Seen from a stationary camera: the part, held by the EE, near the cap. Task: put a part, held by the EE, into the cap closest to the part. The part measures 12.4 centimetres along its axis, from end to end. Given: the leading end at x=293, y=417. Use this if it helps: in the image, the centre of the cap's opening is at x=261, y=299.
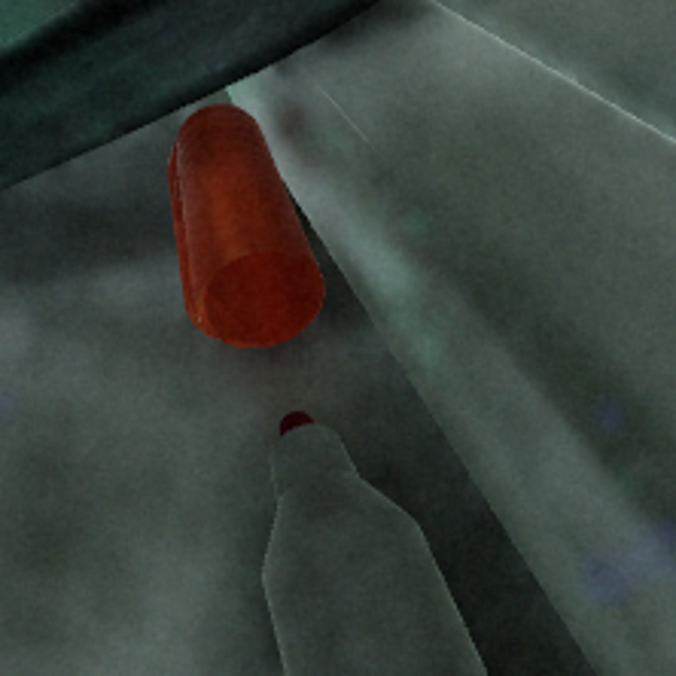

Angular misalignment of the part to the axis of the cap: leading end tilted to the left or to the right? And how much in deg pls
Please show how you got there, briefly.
Leading end at x=293, y=417
20 mm back along its center line: x=357, y=603
If it were straight, that would be at x=343, y=606
The difference has a component of 14.4 px to the right
At about 12.63 px/mm, that's 14.4 / 12.63 = 1.1 mm
Its back end leans asin(1.1 / 20) = 3° that way, so its leading end points to the left
So: 3° left

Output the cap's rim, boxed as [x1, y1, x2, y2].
[203, 251, 316, 343]

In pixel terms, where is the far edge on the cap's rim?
x=272, y=340

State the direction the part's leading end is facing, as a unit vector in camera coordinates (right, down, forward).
[-0.22, -0.63, 0.75]

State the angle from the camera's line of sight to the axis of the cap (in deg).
40

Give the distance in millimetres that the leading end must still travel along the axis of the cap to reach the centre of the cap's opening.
18.8 mm

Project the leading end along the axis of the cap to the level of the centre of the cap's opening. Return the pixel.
x=262, y=302
